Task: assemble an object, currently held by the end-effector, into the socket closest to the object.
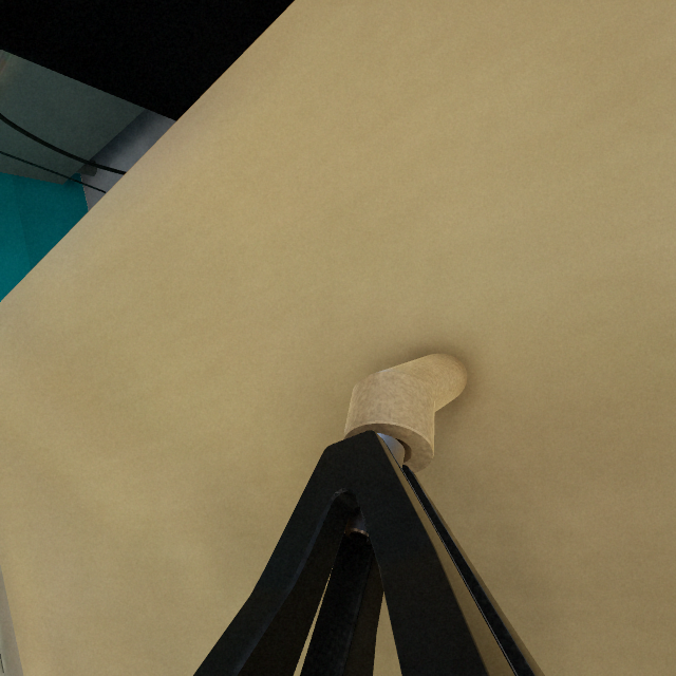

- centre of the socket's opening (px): (387, 451)
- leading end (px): (381, 444)
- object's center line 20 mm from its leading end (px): (362, 522)
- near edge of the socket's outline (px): (388, 436)
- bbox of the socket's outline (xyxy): [362, 436, 412, 464]
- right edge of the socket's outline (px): (412, 454)
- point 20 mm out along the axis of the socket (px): (378, 525)
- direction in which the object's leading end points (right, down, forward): [0.28, -0.68, 0.68]
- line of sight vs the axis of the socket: 56.8 deg
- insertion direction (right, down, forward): [0.18, -0.66, 0.73]
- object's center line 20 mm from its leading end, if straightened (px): (372, 522)
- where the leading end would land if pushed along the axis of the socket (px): (382, 435)

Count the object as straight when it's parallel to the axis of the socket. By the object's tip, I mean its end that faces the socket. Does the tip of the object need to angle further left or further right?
Further left

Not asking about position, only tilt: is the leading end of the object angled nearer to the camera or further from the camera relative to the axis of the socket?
nearer

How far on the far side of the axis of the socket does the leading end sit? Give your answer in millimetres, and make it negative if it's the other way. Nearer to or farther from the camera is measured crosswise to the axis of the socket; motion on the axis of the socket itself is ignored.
-6.7

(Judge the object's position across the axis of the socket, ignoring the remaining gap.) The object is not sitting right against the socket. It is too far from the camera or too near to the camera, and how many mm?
Too near to the camera, by 6.7 mm.
